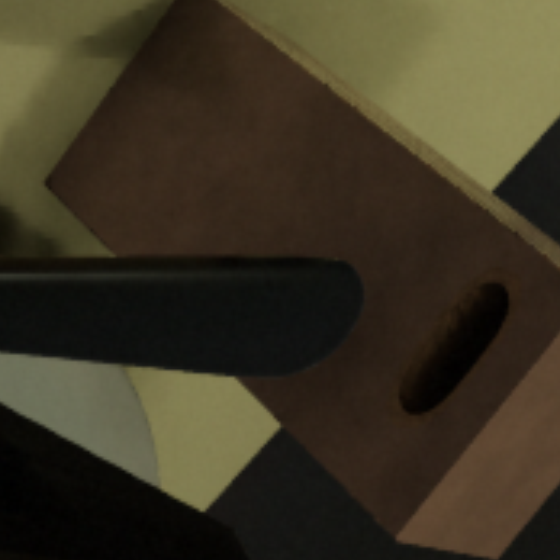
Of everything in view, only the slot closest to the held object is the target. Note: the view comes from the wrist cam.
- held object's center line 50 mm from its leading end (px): [81, 310]
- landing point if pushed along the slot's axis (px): [430, 349]

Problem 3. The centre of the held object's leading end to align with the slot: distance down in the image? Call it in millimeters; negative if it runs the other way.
-1.3
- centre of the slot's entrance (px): [453, 348]
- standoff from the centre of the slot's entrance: 25.0 mm

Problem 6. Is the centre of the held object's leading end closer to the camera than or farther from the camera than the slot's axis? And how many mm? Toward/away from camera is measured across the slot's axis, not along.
farther, 3.5 mm
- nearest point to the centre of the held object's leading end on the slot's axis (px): [378, 319]

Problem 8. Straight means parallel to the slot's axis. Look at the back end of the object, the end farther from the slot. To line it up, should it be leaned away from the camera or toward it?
Toward it
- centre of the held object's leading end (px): [354, 320]
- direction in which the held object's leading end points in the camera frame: [0.83, 0.12, 0.55]

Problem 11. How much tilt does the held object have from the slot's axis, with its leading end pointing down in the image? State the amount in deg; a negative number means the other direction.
-12.7

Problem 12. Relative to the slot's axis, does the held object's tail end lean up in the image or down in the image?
down
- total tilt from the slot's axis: 17.4°
